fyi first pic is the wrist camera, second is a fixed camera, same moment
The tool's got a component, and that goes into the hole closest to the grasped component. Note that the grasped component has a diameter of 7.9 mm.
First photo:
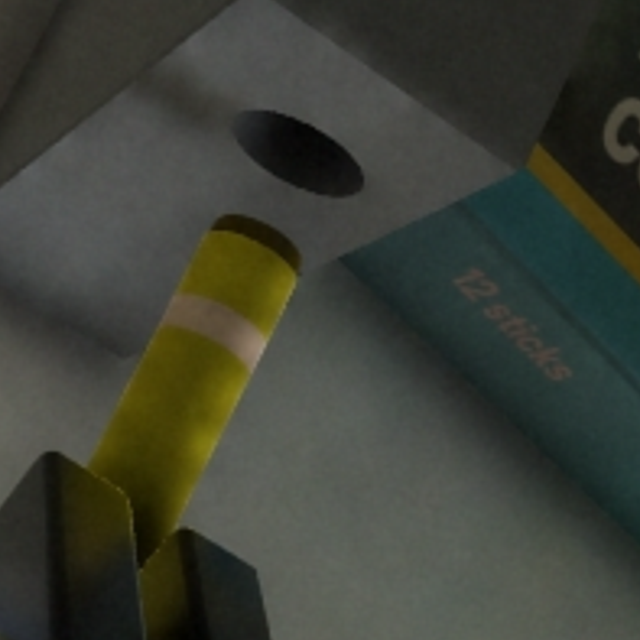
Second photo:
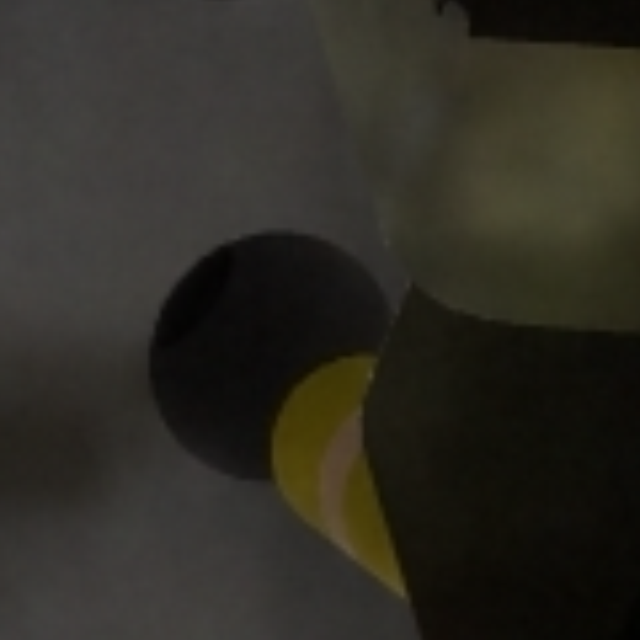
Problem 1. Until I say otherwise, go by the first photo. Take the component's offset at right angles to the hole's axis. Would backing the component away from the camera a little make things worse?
Yes

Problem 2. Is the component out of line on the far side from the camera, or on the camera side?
On the far side from the camera, 2 mm.

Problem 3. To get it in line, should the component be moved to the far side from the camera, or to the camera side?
To the camera side, 2 mm.
